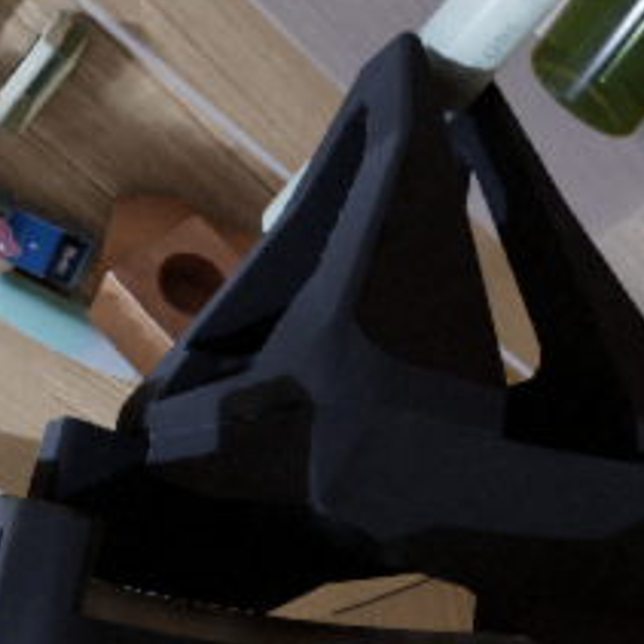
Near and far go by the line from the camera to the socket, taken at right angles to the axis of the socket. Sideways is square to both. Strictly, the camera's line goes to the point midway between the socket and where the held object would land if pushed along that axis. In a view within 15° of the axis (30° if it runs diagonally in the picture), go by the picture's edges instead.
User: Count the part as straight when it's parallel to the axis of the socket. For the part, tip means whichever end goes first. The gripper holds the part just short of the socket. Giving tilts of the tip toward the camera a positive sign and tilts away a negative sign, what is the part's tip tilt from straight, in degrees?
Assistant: +7°
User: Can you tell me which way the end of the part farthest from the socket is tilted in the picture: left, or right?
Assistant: Right
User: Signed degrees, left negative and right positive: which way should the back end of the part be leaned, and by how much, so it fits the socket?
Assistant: -4°
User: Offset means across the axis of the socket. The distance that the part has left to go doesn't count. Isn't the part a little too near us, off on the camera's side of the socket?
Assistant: Yes
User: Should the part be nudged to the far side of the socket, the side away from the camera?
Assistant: Yes
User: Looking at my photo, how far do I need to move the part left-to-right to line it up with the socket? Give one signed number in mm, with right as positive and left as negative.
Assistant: -13 mm
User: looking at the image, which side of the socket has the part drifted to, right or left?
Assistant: right
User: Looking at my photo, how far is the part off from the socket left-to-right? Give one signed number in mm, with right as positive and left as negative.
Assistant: +13 mm
